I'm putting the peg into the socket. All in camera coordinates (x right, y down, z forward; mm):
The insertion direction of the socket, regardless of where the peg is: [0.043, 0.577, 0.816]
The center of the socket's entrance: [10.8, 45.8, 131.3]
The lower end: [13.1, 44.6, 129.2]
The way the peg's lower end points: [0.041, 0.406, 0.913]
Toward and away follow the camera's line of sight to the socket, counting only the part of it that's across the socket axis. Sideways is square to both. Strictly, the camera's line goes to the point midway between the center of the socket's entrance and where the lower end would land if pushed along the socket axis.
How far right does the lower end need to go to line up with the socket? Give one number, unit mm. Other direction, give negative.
-2.4
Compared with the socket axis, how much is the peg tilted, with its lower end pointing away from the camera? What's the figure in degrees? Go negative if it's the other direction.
11
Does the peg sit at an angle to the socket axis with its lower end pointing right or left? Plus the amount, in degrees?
Left, 2 degrees
